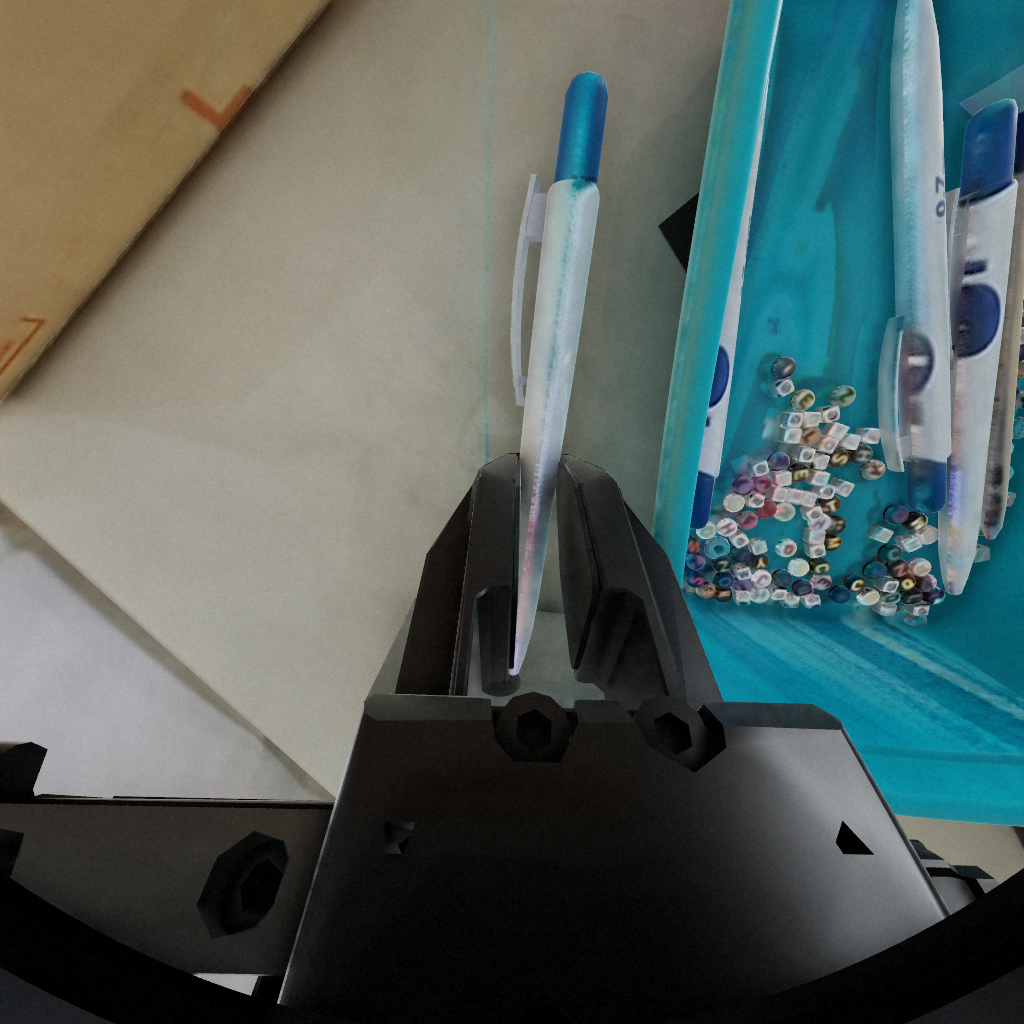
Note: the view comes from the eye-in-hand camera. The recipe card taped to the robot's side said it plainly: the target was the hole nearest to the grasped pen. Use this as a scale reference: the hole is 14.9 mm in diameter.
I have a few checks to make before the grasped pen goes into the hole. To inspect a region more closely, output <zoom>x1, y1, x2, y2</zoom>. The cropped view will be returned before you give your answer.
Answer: <zoom>430, 550, 600, 720</zoom>
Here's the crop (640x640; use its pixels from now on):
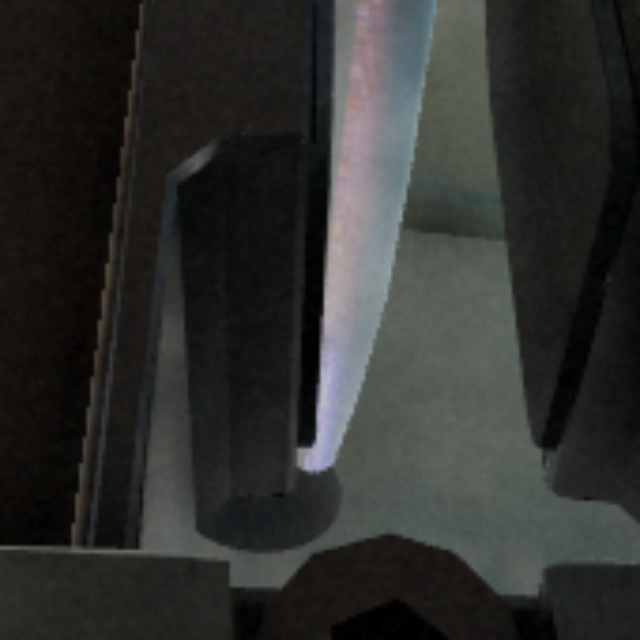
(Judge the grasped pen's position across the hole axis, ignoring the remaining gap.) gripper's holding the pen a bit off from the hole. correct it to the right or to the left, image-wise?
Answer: to the left
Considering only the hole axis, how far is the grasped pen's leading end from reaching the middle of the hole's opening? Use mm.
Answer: 7 mm
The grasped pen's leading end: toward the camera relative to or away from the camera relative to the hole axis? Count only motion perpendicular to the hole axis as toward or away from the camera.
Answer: toward
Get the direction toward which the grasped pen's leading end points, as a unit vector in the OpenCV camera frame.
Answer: [-0.10, 0.95, 0.30]
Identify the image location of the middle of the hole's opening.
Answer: (255, 486)
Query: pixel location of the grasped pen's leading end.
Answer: (310, 461)
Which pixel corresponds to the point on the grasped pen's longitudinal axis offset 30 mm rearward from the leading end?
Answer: (352, 133)
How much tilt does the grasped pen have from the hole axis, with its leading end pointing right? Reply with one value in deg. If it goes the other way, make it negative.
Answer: 1
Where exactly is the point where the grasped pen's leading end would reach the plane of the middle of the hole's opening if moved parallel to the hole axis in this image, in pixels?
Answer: (301, 527)
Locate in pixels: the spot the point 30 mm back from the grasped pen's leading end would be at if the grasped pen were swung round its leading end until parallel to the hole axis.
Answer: (357, 135)
